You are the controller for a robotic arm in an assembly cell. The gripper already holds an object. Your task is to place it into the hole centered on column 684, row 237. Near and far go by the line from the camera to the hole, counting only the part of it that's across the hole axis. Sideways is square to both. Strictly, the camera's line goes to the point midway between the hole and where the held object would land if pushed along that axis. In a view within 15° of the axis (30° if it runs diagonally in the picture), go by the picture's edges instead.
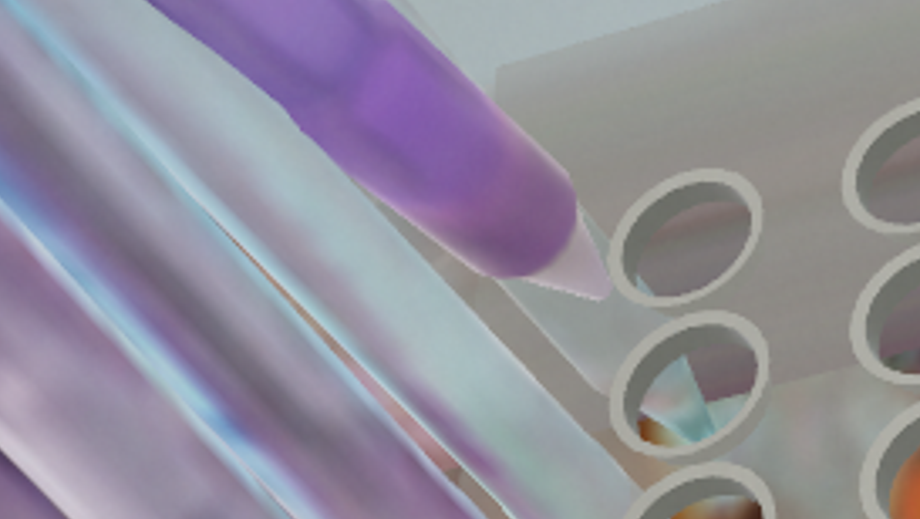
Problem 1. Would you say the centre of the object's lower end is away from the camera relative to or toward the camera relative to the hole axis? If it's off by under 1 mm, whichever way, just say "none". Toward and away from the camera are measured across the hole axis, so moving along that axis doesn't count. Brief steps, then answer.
Lower end at [606, 293], hole at [684, 237]
Gap along the axis ≈ 3.7 mm
Pushed straight in, it lands at [626, 319]
Its miss has a component of 32.3 px toward the camera
Scale that way ≈ 8.72 px/mm
Offset = 32.3 / 8.72 = 3.7 mm
Answer: toward
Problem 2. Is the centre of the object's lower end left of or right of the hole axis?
left
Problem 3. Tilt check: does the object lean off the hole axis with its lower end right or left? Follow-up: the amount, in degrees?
right, 7°
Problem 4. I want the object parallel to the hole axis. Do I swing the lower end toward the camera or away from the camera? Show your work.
If it were straight, the object would be seen about 46° from end-on
It's seen about 35° from end-on
Its rear end leans 46 - 35 = 11° toward the camera, so its lower end points away from the camera
Answer: toward
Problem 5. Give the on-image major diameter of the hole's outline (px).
143 px
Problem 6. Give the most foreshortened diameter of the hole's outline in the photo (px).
99 px
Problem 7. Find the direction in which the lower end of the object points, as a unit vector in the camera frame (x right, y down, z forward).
[0.38, 0.35, 0.86]
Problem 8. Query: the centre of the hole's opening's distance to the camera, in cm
29.9 cm
